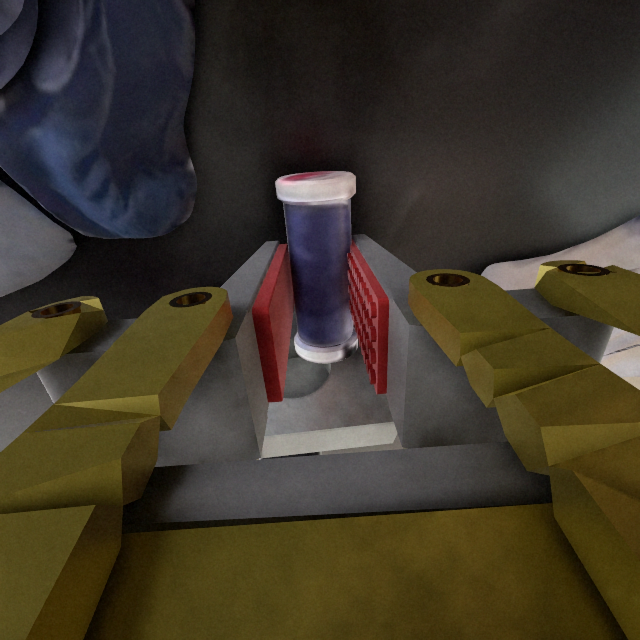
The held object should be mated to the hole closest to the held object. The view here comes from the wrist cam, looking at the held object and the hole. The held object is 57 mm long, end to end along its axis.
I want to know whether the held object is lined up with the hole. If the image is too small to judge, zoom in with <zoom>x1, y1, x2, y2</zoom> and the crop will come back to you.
<zoom>160, 90, 490, 420</zoom>
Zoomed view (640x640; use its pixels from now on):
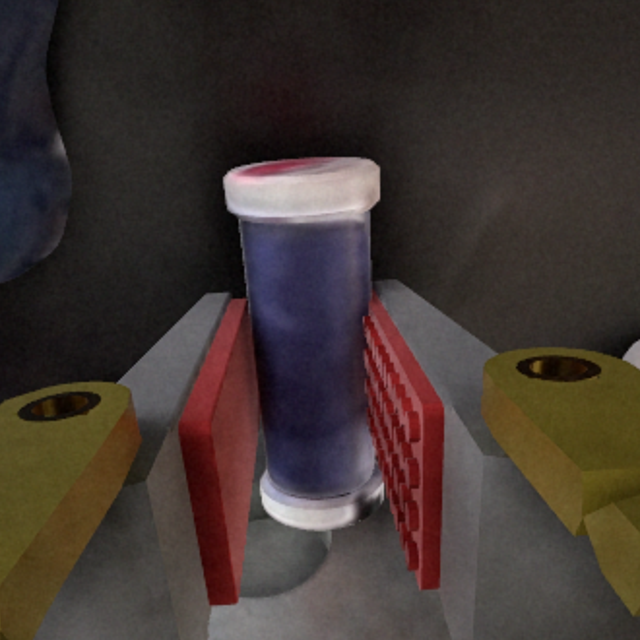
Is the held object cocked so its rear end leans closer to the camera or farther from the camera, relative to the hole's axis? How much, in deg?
21° farther
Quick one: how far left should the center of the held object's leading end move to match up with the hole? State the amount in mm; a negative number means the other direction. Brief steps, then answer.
Leading end at [323, 498], hole at [259, 536]
Gap along the axis ≈ 4.4 mm
Pushed straight in, it lands at [323, 510]
Its miss has a component of 66.9 px right
Scale that way ≈ 5.17 px/mm
Offset = 66.9 / 5.17 = 12.9 mm
=> 12.9
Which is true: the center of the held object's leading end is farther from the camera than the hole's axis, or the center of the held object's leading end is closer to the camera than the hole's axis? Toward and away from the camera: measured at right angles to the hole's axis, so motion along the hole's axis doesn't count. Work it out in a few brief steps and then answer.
Leading end at [323, 498], hole at [259, 536]
Gap along the axis ≈ 4.4 mm
Pushed straight in, it lands at [323, 510]
Its miss has a component of 16.8 px farther from the camera
Scale that way ≈ 4.49 px/mm
Offset = 16.8 / 4.49 = 3.7 mm
=> Farther
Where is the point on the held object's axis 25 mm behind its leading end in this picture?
[315, 379]
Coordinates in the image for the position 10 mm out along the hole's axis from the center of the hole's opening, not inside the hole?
[253, 508]
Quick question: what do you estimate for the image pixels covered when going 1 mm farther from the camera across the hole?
4.6
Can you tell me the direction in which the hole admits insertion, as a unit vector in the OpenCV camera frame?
[0.04, 0.60, 0.80]
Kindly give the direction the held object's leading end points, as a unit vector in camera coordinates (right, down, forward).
[0.06, 0.85, 0.53]
